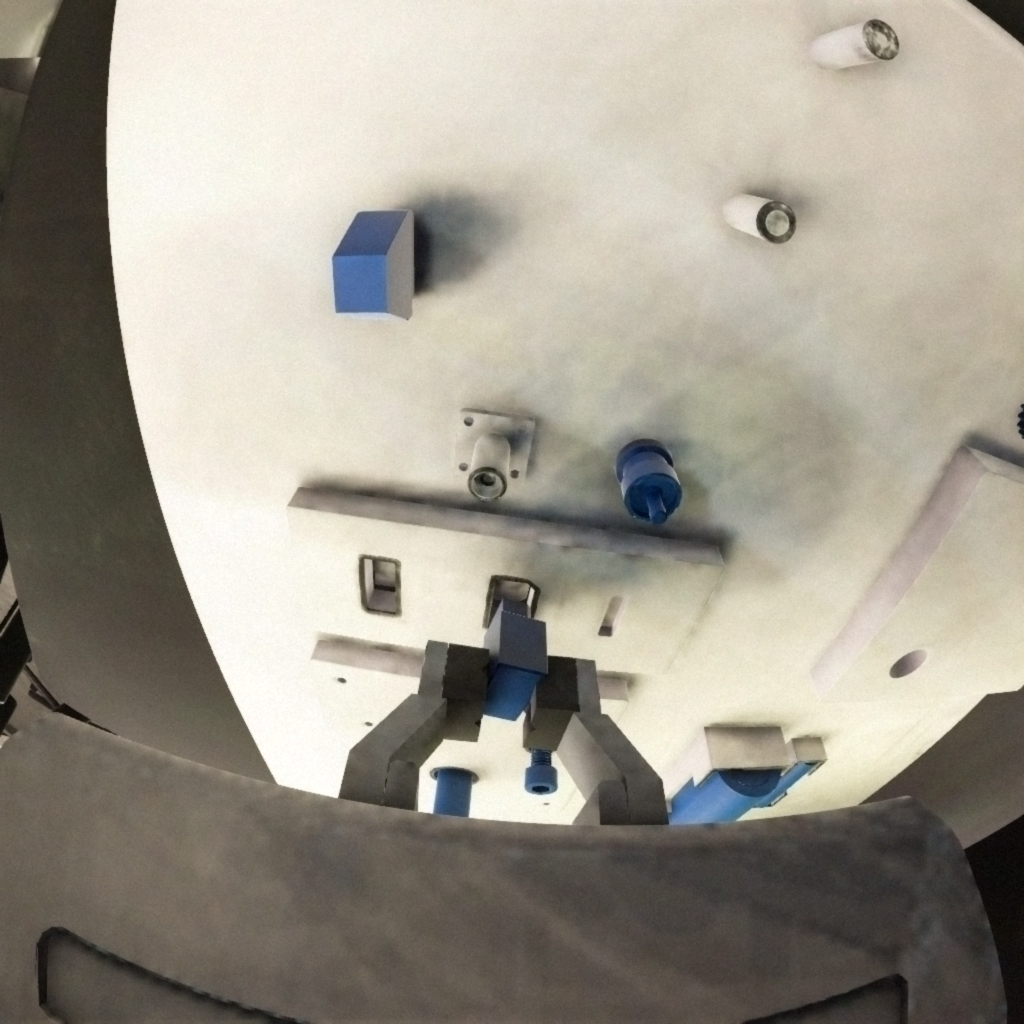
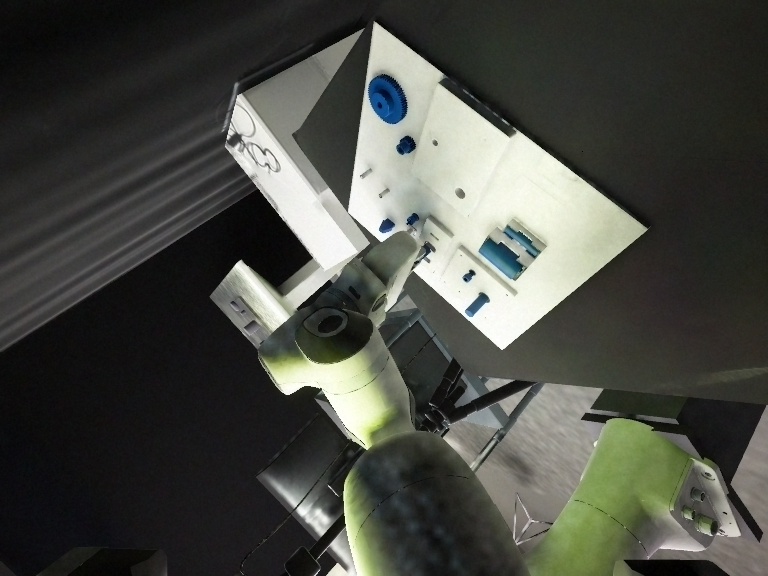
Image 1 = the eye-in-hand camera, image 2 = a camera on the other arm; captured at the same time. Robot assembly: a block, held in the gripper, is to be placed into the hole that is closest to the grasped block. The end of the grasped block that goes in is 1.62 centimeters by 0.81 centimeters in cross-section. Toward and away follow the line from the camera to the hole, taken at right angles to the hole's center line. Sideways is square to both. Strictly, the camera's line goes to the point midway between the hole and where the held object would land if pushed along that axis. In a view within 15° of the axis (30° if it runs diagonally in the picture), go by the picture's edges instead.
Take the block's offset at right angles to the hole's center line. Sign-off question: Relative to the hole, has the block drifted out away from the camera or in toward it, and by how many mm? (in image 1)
In toward the camera, 0.6 mm
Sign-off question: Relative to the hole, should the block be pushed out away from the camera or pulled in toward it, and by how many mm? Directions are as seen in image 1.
Out away from the camera, 0.6 mm
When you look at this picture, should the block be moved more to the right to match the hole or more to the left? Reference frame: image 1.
right
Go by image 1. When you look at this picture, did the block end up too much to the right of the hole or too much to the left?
left
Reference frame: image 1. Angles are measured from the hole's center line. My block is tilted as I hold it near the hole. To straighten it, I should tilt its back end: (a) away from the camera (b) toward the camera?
a
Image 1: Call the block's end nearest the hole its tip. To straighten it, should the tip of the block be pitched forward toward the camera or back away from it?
The tip should be pitched forward toward the camera.
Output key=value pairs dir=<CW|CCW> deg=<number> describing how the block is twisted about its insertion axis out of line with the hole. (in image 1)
dir=CW deg=12
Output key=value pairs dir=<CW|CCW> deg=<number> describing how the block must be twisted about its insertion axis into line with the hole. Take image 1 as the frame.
dir=CCW deg=12
